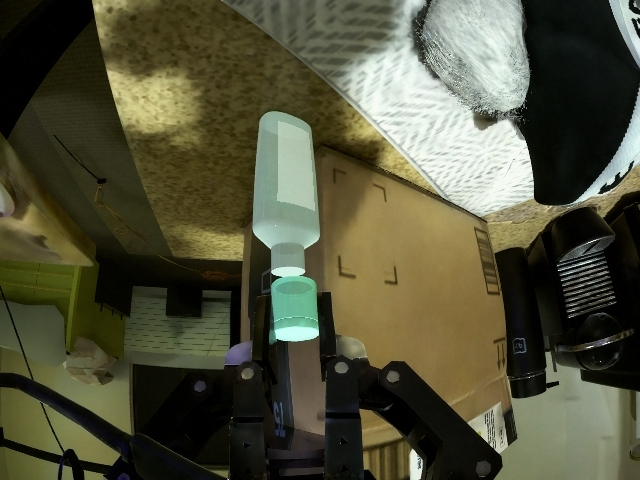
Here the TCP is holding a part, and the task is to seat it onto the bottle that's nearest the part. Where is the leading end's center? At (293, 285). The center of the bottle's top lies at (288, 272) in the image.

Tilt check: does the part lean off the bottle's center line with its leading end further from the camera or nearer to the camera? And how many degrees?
Further, 12 deg

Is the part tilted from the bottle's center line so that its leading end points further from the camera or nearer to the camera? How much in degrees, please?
Further, 12 deg

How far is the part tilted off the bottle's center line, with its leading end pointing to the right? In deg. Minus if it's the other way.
0

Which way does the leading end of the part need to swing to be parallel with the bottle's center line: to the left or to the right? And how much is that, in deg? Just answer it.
0 deg

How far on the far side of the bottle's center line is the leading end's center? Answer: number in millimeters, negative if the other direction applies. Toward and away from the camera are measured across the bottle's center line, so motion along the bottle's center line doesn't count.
-3.5

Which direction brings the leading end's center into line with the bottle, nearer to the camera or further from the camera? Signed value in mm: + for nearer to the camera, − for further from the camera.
-3.5

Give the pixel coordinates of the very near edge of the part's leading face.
(293, 275)

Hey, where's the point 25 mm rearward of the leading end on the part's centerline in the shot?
(295, 333)

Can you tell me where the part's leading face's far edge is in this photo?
(293, 295)

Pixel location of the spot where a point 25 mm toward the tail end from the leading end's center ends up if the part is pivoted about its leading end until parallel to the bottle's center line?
(295, 336)
